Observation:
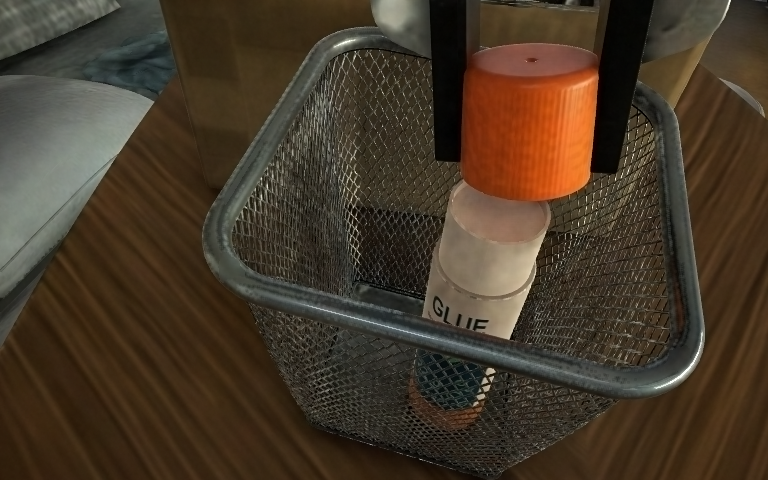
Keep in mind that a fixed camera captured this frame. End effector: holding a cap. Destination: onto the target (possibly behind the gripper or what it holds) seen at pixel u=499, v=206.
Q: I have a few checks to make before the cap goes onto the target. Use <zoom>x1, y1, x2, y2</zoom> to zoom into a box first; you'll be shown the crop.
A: <zoom>410, 0, 730, 320</zoom>
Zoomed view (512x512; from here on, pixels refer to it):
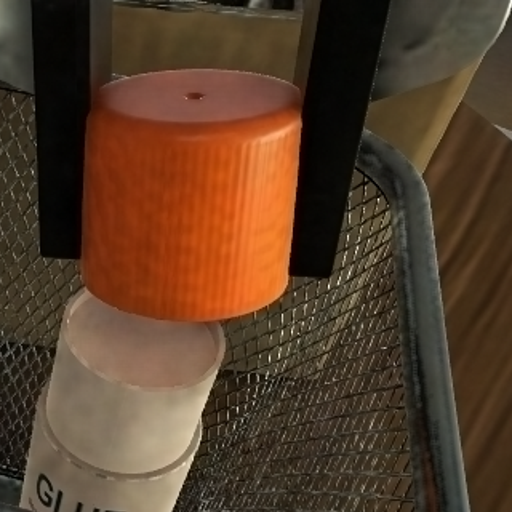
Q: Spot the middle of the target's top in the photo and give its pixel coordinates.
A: (143, 330)
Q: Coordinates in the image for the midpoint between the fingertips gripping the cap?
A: (184, 231)
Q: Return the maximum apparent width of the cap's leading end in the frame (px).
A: 207
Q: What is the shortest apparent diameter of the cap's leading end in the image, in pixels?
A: 89
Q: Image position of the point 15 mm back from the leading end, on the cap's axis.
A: (189, 168)
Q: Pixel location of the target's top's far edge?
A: (159, 278)
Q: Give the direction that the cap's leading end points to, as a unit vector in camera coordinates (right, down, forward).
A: [0.07, 0.84, 0.54]
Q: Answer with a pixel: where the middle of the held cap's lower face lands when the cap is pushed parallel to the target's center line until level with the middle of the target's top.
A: (165, 327)
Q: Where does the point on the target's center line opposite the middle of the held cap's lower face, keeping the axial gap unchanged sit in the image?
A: (159, 276)
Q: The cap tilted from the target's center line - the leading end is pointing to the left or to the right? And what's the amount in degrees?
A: 11° right
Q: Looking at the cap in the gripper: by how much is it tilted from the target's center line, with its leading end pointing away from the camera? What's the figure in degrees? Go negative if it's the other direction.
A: -13
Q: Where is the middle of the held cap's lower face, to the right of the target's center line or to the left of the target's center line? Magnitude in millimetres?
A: 2.9 mm right
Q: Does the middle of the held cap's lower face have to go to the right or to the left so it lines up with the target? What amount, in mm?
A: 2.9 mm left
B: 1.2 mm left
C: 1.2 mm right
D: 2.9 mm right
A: A
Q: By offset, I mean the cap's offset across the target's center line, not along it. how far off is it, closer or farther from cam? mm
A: farther, 1.7 mm
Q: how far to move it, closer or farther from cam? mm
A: closer, 1.7 mm
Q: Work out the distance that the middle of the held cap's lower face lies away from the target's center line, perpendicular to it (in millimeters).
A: 3.3
